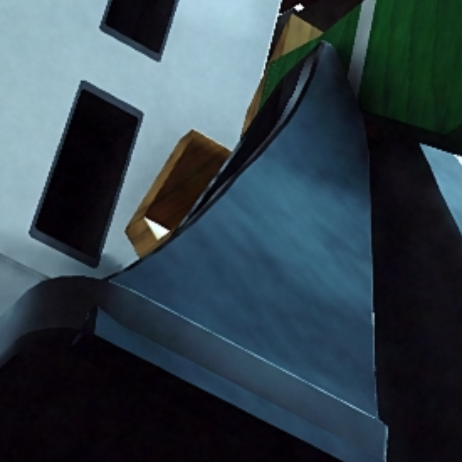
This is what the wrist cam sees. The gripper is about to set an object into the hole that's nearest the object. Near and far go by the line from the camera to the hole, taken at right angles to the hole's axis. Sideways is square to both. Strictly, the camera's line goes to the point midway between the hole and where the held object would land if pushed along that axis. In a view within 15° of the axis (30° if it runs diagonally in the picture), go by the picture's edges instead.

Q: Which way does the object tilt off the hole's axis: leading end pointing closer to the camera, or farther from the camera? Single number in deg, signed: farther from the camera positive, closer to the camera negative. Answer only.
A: -1
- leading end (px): [144, 241]
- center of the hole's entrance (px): [88, 171]
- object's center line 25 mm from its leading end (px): [241, 170]
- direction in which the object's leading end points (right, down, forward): [-0.51, 0.42, 0.75]
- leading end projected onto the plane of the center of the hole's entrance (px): [134, 249]
